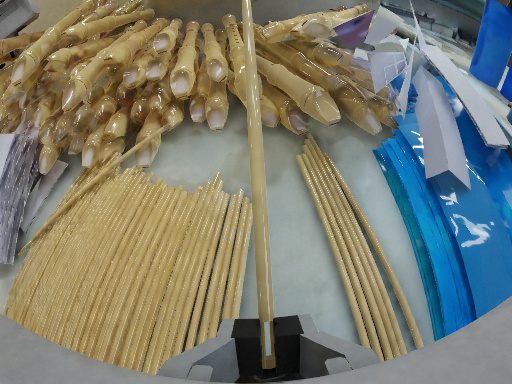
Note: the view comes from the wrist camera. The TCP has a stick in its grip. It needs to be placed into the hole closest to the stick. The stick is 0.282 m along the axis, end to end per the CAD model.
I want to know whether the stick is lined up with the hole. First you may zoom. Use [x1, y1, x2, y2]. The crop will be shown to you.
[200, 264, 320, 384]
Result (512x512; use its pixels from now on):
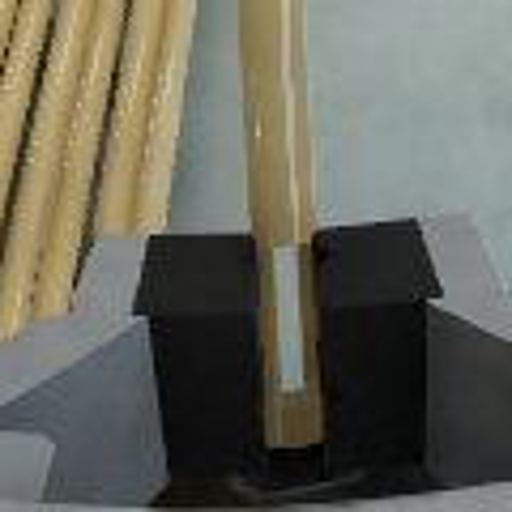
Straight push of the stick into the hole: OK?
Not yet. Tilt the stick's rear end 5° to the left and 4° nearer to the camera, pivoting on its leading end. Then guide it straight in.
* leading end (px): (295, 438)
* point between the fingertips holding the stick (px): (286, 284)
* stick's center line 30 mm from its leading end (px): (278, 153)
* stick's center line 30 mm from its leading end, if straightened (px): (251, 162)
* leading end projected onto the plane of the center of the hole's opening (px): (300, 470)
